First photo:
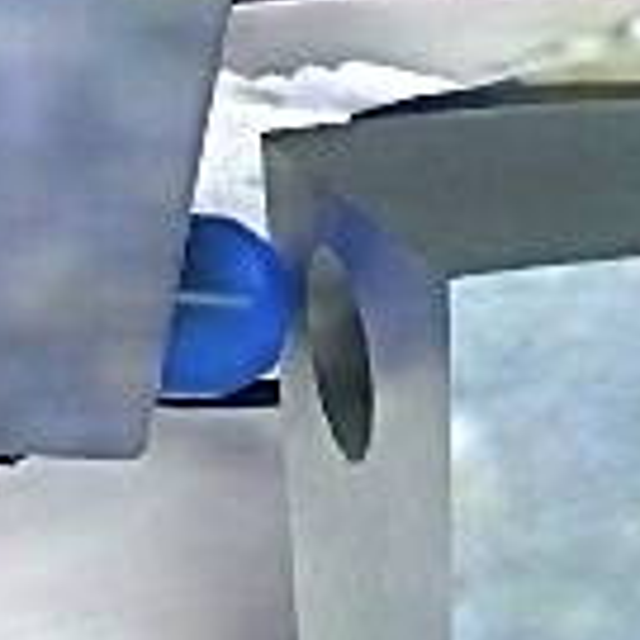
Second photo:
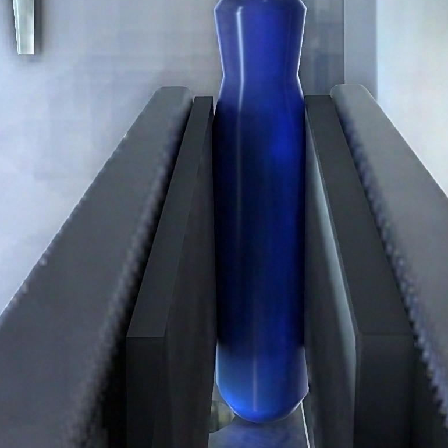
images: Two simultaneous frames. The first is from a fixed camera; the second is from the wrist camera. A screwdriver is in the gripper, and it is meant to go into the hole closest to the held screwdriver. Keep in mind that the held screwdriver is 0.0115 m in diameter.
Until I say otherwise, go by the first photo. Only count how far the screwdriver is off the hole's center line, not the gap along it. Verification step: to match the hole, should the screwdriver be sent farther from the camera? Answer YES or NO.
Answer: NO

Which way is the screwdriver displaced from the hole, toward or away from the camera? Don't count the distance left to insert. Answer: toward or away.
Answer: away

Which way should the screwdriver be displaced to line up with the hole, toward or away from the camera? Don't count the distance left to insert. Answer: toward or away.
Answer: toward

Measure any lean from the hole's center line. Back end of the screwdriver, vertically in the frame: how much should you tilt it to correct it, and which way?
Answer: 13°, down

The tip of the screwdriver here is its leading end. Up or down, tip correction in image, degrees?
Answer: Up 13°

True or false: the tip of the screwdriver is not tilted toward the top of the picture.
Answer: True

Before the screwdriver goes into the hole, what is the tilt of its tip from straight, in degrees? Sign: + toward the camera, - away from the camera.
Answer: -5°

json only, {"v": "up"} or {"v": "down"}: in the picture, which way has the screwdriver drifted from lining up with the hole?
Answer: {"v": "up"}

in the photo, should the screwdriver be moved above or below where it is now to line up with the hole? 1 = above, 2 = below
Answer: 2
